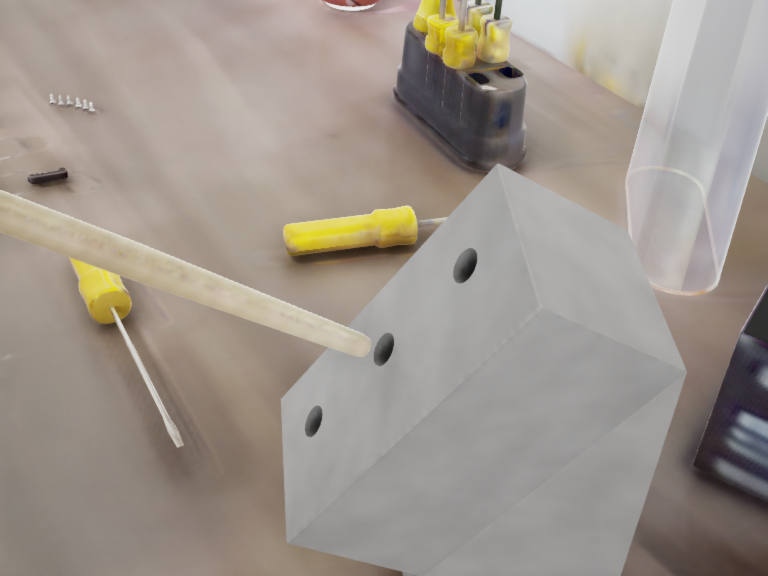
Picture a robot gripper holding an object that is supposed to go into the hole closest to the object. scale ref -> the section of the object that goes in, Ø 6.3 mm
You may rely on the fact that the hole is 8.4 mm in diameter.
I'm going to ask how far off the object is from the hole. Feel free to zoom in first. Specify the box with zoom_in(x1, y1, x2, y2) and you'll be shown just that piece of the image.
zoom_in(200, 250, 410, 460)
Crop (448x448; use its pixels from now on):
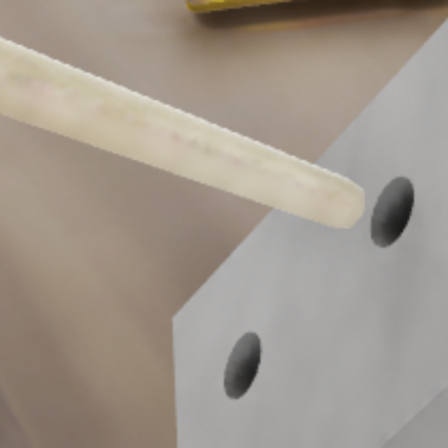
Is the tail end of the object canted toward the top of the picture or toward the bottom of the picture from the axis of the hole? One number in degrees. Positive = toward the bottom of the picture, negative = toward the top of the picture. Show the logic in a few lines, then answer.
Leading end at (358, 209)
30 mm back along its center line: (114, 118)
If it were straight, that would be at (115, 118)
The difference has a component of 0.1 px toward the top of the picture
At about 9.87 px/mm, that's 0.1 / 9.87 = 0.0 mm
Its tail end leans asin(0.0 / 30) = 0° that way
Final answer: 0
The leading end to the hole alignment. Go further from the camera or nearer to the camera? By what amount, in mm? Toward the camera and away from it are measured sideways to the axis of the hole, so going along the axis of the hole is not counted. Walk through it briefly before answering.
Leading end at (358, 209), hole at (391, 211)
Gap along the axis ≈ 6.4 mm
Pushed straight in, it lands at (406, 227)
Its miss has a component of 19.4 px nearer to the camera
Scale that way ≈ 4.45 px/mm
Offset = 19.4 / 4.45 = 4.4 mm
Final answer: further, 4.4 mm
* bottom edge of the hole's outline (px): (378, 247)
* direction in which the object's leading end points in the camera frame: [0.82, 0.34, 0.46]
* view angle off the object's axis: 62 degrees
